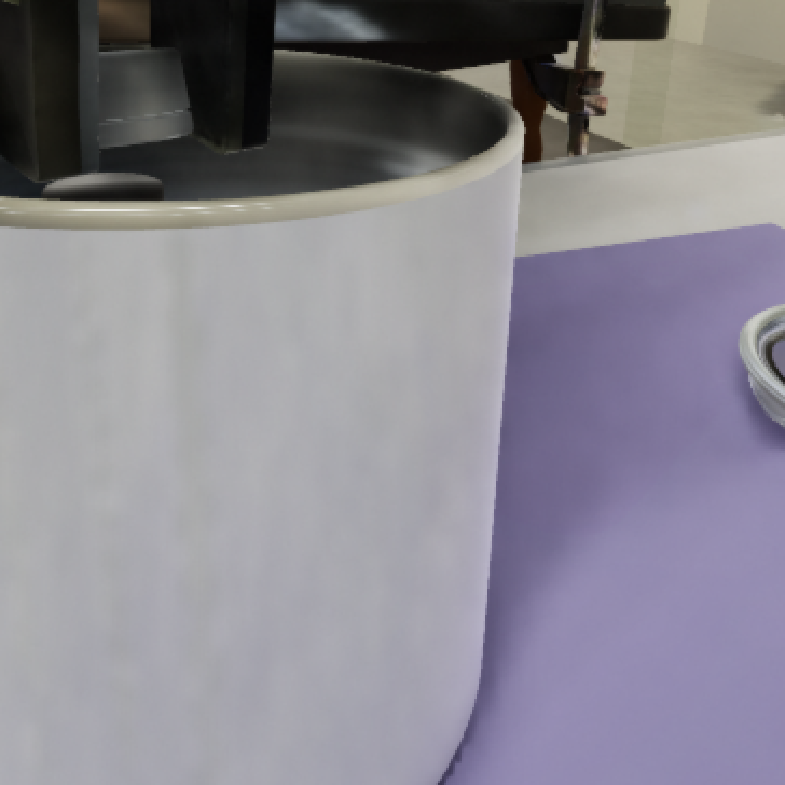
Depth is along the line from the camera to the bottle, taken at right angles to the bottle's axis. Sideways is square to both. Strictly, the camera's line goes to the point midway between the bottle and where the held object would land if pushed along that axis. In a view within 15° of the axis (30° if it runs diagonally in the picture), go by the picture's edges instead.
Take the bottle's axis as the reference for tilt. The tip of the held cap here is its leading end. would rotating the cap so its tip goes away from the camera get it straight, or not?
yes
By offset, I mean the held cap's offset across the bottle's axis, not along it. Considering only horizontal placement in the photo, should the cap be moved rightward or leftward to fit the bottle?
It should be moved leftward.
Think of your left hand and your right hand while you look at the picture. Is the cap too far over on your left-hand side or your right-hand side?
It's too far over on the right-hand side.
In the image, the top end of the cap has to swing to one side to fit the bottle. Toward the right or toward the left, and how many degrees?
Toward the right, 5.0°
